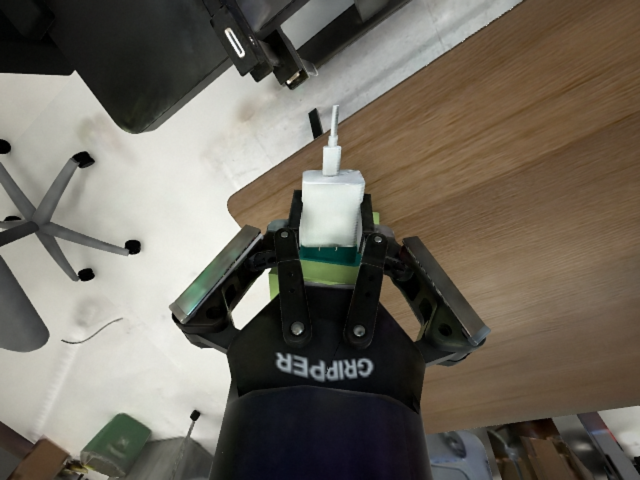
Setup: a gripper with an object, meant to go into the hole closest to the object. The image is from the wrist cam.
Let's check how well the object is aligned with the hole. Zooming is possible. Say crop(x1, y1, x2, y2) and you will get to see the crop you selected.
crop(180, 40, 450, 310)
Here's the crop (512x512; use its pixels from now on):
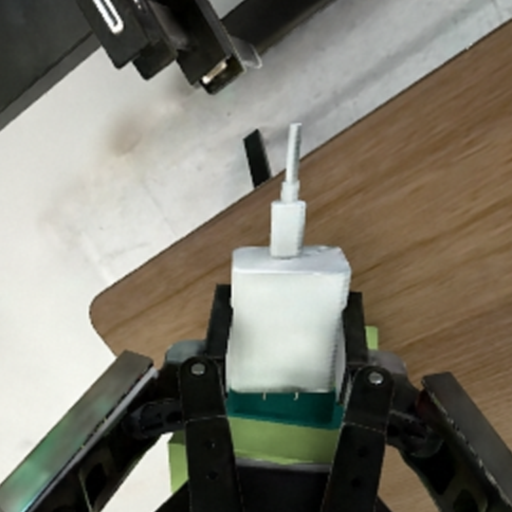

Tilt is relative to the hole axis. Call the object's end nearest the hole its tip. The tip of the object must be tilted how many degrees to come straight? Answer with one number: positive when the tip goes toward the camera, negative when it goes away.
+5°

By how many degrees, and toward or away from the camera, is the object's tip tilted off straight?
5 degrees, away from the camera.

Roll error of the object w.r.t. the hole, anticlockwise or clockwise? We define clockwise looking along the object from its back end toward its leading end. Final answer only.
Anticlockwise

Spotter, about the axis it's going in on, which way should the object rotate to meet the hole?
Clockwise

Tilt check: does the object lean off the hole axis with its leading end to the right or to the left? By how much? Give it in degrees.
Left, 1°

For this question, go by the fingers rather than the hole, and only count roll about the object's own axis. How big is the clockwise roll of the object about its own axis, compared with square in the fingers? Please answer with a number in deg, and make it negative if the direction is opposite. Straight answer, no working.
-8

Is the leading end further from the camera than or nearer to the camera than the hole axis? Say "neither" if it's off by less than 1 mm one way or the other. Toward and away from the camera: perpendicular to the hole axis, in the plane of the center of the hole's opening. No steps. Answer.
Further

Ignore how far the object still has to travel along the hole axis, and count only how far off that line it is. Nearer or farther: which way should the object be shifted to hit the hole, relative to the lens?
Nearer
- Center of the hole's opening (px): (279, 400)
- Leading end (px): (279, 395)
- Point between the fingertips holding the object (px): (287, 305)
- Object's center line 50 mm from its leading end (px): (287, 276)
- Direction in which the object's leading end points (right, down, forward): [-0.04, 0.83, 0.56]

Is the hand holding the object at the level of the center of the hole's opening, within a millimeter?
Yes
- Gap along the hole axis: 1 mm
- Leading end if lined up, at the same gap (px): (279, 398)
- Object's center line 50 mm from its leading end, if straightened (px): (284, 271)
